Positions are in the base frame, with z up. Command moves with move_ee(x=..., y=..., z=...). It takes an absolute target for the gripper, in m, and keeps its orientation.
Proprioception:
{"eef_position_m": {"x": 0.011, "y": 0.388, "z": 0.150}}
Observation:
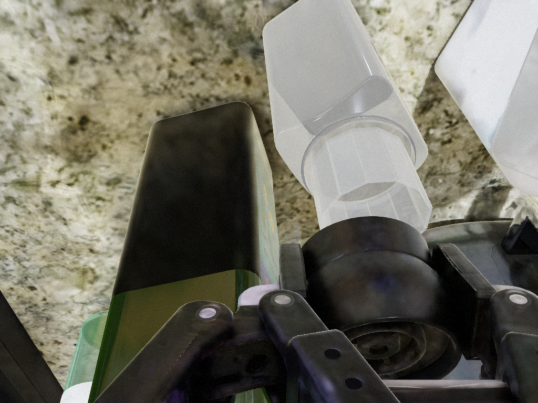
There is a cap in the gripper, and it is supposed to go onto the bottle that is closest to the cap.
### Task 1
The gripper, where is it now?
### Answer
{"x": 0.011, "y": 0.388, "z": 0.150}
